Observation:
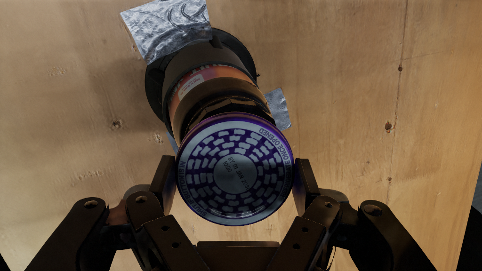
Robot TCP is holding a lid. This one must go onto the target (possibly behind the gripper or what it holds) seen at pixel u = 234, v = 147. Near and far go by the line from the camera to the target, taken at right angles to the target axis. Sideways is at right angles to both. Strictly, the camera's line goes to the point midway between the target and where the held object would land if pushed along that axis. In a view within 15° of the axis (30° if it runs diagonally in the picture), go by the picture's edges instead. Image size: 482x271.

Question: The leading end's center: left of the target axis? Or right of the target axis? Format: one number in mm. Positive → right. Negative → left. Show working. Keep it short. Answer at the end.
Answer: Leading end at (235, 168), target at (234, 147)
Gap along the axis ≈ 23.9 mm
Pushed straight on, it lands at (226, 149)
Its miss has a component of 8.1 px left
Scale that way ≈ 1.6 px/mm
Offset = 8.1 / 1.6 = 5.1 mm
=> -5.1

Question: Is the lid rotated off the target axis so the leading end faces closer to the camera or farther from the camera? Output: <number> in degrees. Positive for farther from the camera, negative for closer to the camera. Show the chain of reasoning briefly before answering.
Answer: Leading end at (235, 168)
10 mm back along its center line: (235, 176)
If it were straight, that would be at (239, 178)
The difference has a component of 2.9 px closer to the camera
At about 1.51 px/mm, that's 2.9 / 1.51 = 1.9 mm
Its back end leans asin(1.9 / 10) = 11° that way, so its leading end points farther from the camera
=> +11
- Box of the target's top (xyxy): [186, 103, 280, 187]
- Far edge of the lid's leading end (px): (256, 216)
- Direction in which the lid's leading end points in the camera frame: [-0.03, -0.33, 0.94]
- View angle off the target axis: 31°
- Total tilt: 14°
